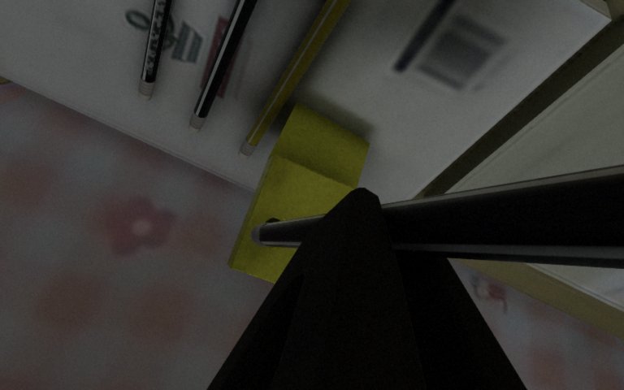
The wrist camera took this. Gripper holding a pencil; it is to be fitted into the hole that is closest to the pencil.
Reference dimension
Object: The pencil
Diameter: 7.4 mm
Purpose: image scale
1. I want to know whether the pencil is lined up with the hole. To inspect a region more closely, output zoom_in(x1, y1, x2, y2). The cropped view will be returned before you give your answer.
zoom_in(190, 170, 320, 300)
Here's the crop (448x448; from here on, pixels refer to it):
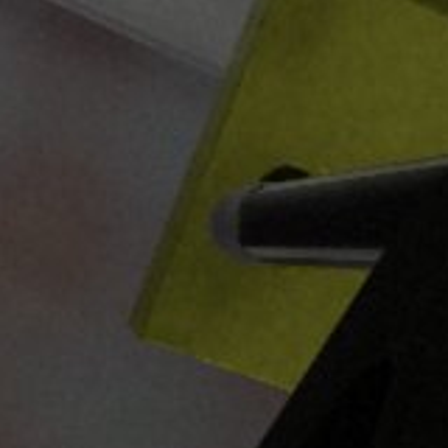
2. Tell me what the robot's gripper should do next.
Tilt the pencil's tail end 3° left and 3° toward the bottom of the picture, pivoting on its leading end. Shift the pencil 8.5 mm right. Then push it straight in.
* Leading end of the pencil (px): (238, 225)
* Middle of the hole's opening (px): (298, 218)
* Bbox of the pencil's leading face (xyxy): [205, 192, 270, 258]
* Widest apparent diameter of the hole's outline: 113 px
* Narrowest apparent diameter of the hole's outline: 108 px
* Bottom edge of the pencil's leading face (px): (238, 259)
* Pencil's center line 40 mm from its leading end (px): (355, 219)
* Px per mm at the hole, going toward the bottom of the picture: 9.3
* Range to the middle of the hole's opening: 15.6 cm
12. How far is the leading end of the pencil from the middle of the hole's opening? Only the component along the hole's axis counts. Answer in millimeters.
Hard to tell when looking along the axis: roughly 6 to 23 mm. A side view would help.
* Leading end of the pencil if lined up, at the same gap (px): (323, 222)
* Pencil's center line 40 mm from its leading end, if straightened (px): (325, 244)
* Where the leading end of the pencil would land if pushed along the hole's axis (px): (220, 221)
